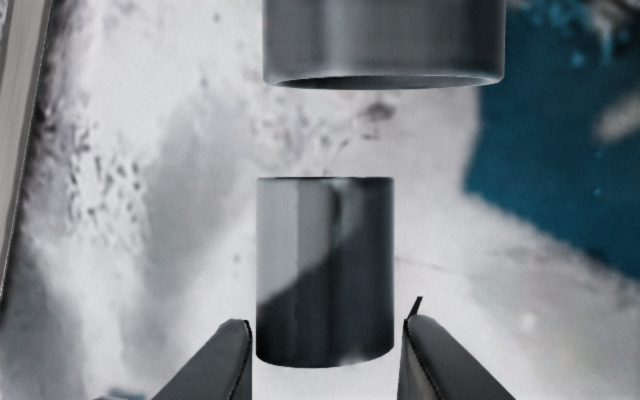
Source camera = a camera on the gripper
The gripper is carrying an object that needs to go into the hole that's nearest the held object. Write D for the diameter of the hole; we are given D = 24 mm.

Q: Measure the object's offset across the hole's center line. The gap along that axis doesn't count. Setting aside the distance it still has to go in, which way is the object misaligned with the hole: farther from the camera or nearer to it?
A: Farther
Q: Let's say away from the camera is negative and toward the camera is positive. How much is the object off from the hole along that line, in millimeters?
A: -12 mm
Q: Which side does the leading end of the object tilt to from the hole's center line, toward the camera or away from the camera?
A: away
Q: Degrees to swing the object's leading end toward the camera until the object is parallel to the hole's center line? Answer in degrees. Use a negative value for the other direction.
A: +6
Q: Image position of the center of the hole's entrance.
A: [381, 83]
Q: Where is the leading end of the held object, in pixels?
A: [325, 175]
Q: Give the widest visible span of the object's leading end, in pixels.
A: 139 px
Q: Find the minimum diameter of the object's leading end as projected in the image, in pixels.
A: 4 px
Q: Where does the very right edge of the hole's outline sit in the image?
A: [486, 82]
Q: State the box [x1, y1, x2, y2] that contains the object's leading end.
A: [255, 173, 394, 176]
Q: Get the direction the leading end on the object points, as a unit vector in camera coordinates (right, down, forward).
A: [0.00, -1.00, -0.01]
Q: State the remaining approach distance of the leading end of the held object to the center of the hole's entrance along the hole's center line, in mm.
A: 12 mm
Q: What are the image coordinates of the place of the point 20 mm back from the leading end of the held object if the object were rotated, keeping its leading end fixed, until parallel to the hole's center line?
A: [325, 316]
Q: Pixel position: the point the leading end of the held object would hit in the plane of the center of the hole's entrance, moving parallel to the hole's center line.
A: [324, 89]
